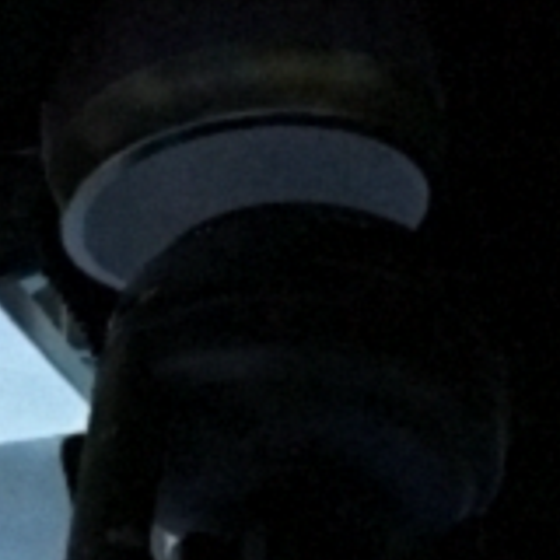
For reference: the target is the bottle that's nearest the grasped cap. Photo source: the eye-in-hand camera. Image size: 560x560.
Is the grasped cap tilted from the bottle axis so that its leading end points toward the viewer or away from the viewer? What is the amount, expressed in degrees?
21° away
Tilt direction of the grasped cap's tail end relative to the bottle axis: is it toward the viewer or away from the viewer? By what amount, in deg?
21° toward
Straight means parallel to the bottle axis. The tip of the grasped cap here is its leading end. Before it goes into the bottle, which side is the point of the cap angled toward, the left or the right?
It's angled toward the right.
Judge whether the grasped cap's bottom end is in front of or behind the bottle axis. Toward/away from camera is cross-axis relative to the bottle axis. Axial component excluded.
behind
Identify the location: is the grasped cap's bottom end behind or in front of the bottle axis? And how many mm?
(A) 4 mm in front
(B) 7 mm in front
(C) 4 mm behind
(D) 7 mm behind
D
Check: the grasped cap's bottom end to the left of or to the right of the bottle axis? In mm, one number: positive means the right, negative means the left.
7
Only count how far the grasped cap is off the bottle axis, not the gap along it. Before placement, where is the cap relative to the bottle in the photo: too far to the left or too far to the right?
It's too far to the right.
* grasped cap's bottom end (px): x=309, y=334
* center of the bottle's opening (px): x=256, y=226
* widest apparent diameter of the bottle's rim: 348 px
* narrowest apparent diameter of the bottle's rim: 167 px
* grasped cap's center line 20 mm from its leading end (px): x=300, y=416
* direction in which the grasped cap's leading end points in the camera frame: [0.10, -0.83, 0.55]
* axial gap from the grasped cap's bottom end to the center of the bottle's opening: 22 mm
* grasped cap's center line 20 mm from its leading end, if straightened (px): x=323, y=430
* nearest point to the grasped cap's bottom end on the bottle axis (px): x=270, y=326
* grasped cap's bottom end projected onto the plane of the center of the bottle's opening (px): x=294, y=237
